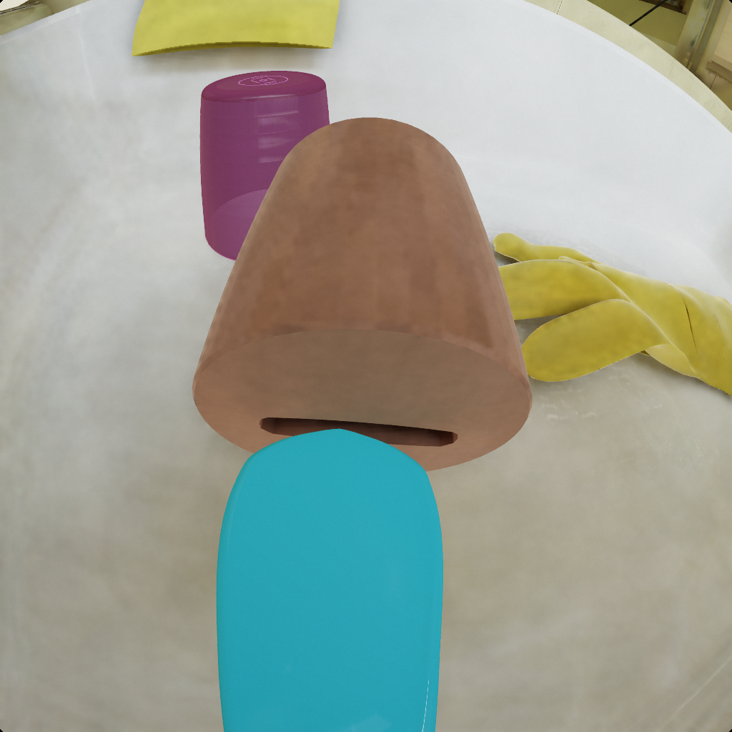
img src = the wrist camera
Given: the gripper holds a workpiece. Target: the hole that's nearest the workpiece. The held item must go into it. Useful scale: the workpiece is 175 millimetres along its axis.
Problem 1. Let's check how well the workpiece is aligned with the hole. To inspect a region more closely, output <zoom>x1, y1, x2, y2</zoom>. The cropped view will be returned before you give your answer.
<zoom>110, 302, 540, 732</zoom>
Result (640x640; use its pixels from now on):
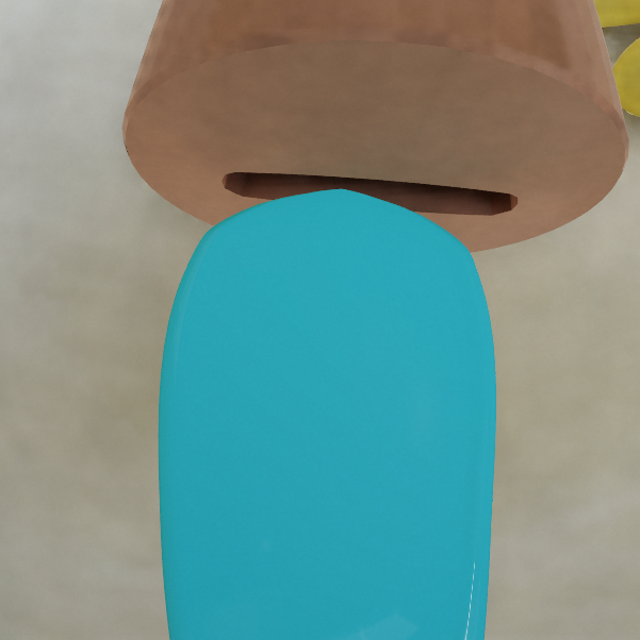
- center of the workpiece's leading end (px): [338, 200]
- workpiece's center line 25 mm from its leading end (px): [331, 495]
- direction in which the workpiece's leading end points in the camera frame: [-0.01, -0.76, 0.65]

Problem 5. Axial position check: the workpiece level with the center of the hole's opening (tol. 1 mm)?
yes
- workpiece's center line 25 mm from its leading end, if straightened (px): [322, 489]
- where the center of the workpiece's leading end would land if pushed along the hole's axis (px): [339, 191]

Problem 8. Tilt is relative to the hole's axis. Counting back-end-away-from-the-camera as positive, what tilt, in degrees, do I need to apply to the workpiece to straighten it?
8.3 degrees

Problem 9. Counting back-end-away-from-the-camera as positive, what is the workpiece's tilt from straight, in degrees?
-8.3 degrees

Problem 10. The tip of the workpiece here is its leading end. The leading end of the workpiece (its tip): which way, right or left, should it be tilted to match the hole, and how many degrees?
Right, 1.9°
